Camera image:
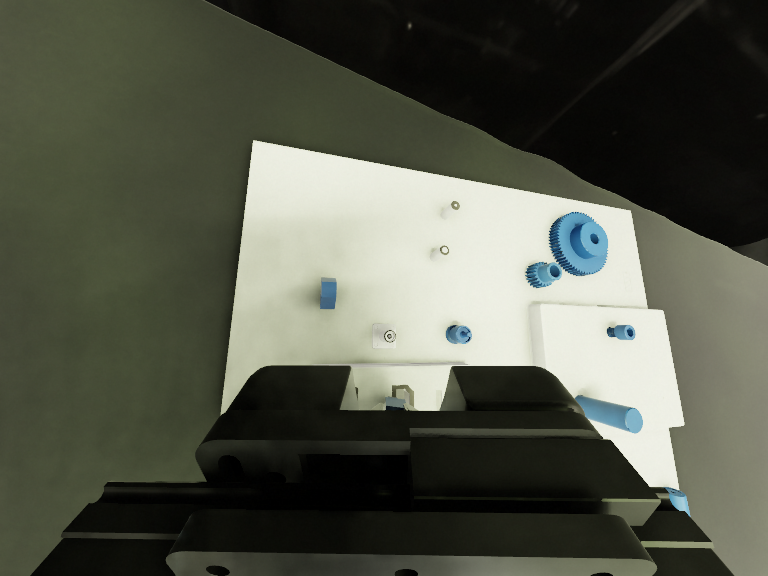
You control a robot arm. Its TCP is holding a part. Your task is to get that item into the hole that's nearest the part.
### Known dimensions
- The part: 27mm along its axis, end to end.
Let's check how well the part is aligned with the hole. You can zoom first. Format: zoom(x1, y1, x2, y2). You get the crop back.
zoom(340, 350, 440, 450)
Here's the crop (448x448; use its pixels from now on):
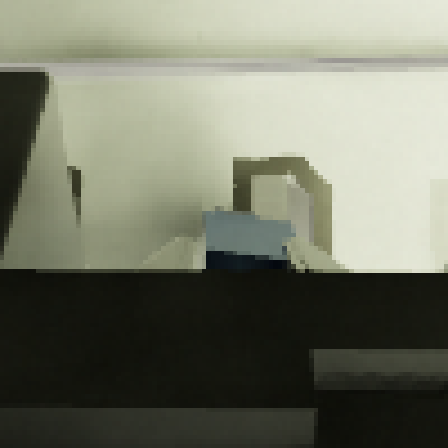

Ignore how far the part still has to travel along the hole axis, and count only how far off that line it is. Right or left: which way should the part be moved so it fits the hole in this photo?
right

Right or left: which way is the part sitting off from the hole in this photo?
left

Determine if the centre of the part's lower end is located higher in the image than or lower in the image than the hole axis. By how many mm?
lower, 2.6 mm

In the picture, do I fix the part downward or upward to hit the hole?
Fix it upward in the picture.

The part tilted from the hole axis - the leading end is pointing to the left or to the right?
right
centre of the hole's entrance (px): (282, 238)
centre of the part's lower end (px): (235, 269)
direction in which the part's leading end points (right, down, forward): [0.00, 0.13, 0.99]
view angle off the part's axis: 18.0°
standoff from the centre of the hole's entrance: 4.5 mm
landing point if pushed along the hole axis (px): (226, 260)
